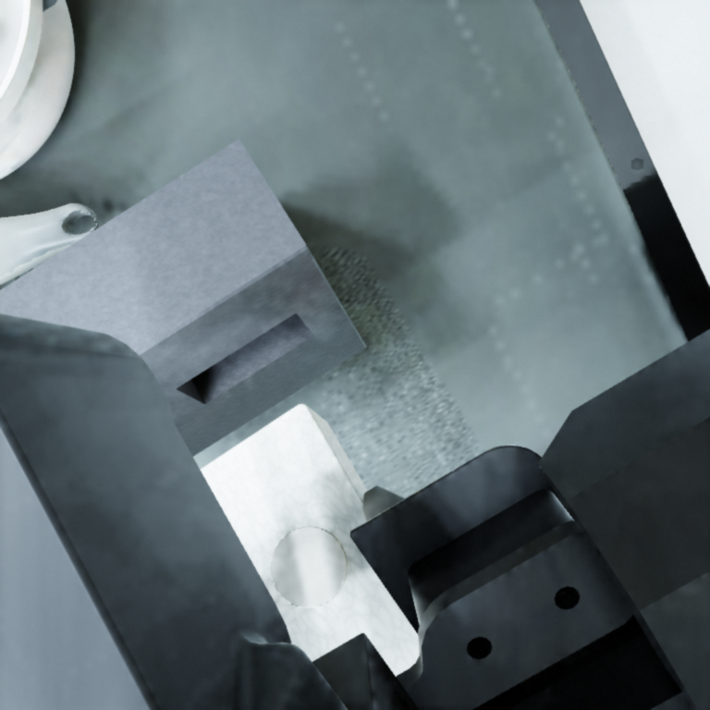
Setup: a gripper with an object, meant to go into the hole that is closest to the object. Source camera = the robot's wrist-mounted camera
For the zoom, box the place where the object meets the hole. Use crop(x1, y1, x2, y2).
crop(60, 270, 500, 710)
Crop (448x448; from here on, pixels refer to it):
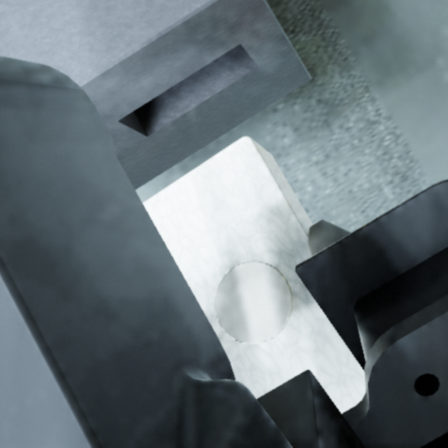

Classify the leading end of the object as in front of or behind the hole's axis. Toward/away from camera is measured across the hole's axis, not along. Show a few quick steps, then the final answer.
Leading end at [199, 180], hole at [191, 92]
Gap along the axis ≈ 23.7 mm
Pushed straight in, it lands at [158, 105]
Its miss has a component of 4.8 px toward the viewer
Scale that way ≈ 1.38 px/mm
Offset = 4.8 / 1.38 = 3.5 mm
Answer: in front

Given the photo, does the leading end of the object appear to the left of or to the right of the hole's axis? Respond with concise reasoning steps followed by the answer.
Leading end at [199, 180], hole at [191, 92]
Gap along the axis ≈ 23.7 mm
Pushed straight in, it lands at [158, 105]
Its miss has a component of 35.2 px to the left
Scale that way ≈ 3.76 px/mm
Offset = 35.2 / 3.76 = 9.4 mm
Answer: left

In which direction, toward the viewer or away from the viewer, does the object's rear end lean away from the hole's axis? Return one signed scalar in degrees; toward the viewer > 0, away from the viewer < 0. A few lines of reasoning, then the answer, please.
If it were straight, the object would be seen about 75° from end-on
It's seen about 71° from end-on
Its rear end leans 75 - 71 = 4° toward the viewer, so its leading end points away from the viewer
Answer: 4

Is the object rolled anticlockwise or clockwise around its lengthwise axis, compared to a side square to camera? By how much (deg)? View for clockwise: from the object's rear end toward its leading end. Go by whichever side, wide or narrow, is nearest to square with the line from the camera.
13° anticlockwise

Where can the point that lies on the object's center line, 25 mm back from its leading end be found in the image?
[245, 265]

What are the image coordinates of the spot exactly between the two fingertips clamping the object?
[251, 289]

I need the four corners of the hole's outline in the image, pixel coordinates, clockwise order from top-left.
[117, 121], [240, 43], [258, 66], [147, 136]

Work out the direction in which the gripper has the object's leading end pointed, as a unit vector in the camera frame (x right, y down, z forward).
[-0.50, -0.78, 0.37]

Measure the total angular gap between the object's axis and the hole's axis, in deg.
4
